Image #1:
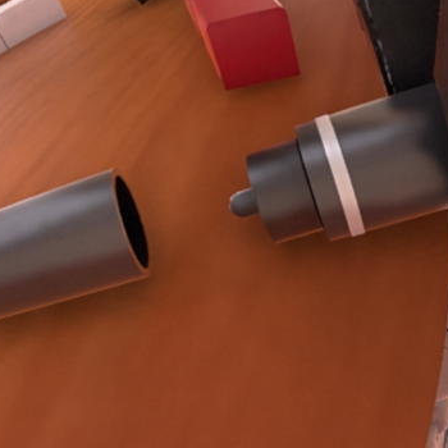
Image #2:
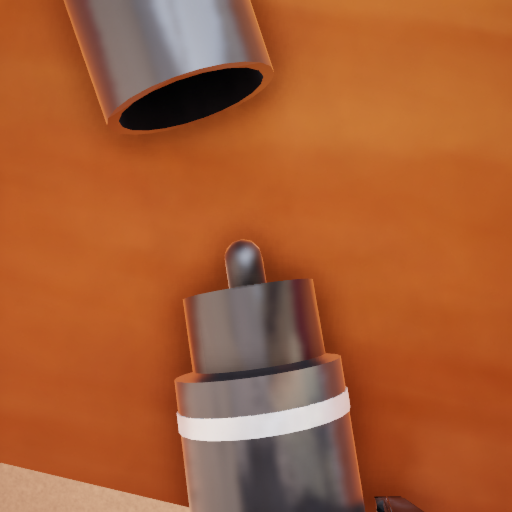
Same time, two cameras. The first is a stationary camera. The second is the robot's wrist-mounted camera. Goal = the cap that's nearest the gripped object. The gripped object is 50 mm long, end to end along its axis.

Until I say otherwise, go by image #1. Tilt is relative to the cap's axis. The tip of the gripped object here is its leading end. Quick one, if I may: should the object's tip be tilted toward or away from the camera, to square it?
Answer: Toward
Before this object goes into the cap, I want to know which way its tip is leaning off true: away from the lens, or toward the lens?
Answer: Away from the lens
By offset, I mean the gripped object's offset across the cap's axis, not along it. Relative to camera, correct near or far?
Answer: Near
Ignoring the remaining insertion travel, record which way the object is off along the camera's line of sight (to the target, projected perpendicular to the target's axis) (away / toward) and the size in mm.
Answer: Away, 2.3 mm
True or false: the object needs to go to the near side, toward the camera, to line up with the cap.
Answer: True
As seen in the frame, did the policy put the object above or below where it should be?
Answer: Below
